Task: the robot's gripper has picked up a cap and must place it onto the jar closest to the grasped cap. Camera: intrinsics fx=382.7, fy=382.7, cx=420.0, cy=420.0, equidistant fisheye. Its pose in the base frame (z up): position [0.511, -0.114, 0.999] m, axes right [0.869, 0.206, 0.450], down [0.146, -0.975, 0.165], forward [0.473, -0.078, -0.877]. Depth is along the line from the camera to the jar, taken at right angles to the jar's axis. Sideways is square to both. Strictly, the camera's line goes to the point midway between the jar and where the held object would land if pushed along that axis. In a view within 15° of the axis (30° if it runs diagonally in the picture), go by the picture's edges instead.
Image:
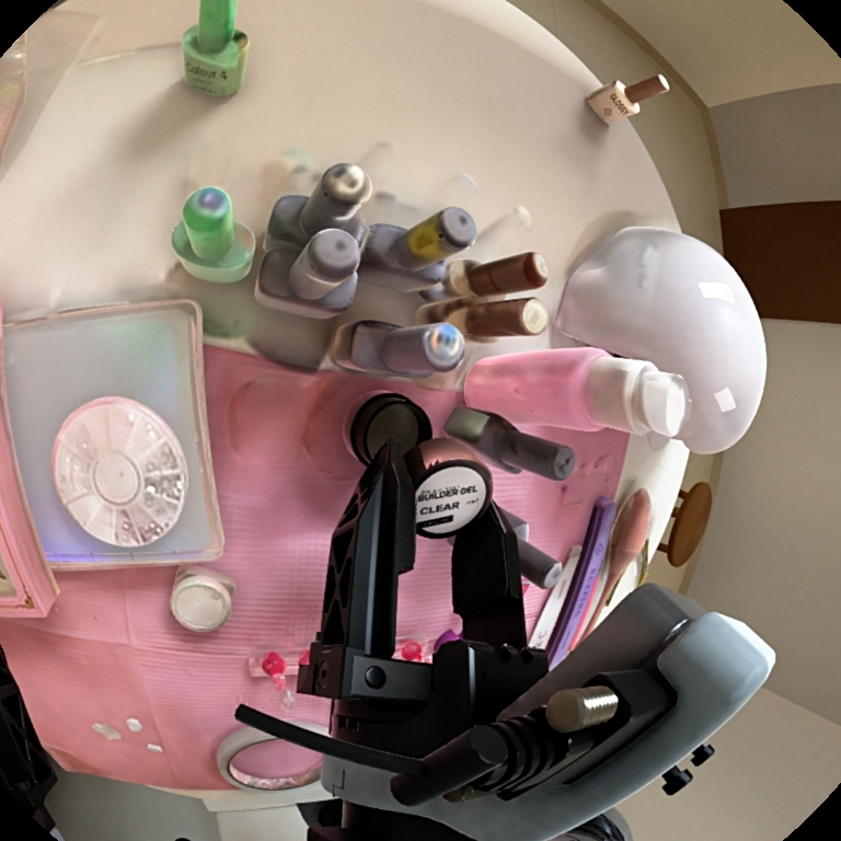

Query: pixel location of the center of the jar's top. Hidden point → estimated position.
[399, 438]
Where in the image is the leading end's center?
[435, 479]
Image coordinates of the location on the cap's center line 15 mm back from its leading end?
[449, 501]
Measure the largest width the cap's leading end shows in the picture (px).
94 px
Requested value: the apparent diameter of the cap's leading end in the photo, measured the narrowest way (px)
74 px
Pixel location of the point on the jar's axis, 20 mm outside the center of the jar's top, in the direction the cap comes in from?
[420, 449]
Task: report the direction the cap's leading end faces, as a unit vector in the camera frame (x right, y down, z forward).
[-0.30, -0.40, 0.87]
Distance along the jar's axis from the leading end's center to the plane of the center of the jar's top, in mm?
23 mm
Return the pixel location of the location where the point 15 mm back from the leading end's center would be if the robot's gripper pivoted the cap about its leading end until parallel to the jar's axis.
[455, 491]
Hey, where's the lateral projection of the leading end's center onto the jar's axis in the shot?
[424, 450]
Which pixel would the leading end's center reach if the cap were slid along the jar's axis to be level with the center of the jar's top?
[410, 464]
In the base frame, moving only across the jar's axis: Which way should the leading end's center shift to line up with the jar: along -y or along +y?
+y
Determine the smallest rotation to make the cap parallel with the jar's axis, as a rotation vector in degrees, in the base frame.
[-15, 5, 0]
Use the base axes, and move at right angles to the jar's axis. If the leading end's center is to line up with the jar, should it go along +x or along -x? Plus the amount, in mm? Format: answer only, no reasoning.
-x, 8 mm
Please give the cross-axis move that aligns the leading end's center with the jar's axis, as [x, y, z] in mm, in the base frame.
[-7.7, 10.8, 0.0]
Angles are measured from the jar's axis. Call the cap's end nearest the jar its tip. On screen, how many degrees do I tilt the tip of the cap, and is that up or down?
15.8°, down
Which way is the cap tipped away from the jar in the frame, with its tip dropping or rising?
rising
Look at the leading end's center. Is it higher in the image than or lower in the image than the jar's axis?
lower
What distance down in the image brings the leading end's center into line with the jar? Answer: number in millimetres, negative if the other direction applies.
-7
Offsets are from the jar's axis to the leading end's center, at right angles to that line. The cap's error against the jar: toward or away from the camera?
Away
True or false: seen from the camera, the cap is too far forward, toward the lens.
False
